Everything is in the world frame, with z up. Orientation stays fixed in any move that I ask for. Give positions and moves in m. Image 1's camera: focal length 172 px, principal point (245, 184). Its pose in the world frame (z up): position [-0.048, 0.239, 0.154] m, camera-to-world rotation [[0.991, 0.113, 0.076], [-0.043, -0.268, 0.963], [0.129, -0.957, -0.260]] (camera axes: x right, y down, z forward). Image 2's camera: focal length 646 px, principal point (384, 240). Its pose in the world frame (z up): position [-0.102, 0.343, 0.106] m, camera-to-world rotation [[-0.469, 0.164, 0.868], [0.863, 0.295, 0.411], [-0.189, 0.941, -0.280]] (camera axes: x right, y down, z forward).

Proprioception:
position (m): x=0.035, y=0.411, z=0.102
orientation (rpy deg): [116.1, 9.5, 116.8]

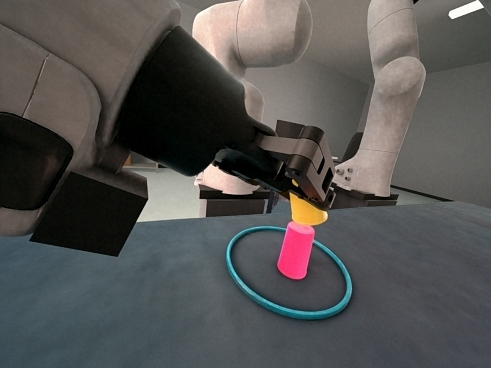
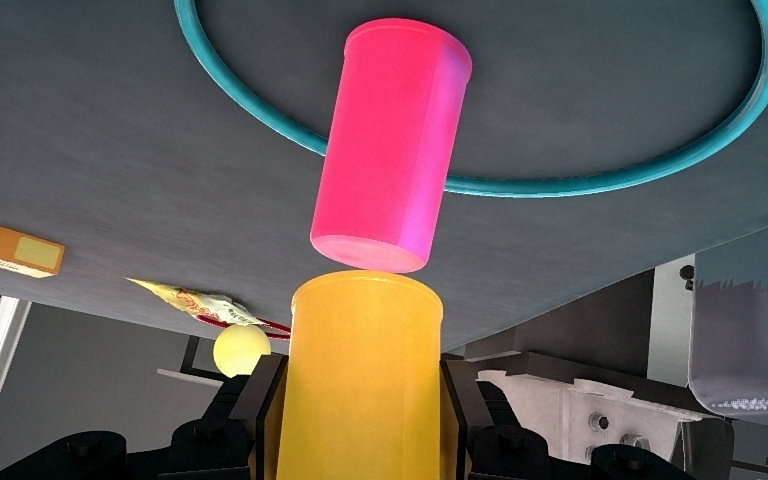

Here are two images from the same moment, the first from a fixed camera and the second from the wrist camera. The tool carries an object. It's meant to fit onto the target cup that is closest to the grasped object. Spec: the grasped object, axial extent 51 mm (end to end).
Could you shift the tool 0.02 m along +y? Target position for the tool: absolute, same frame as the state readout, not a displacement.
x=0.035, y=0.431, z=0.102
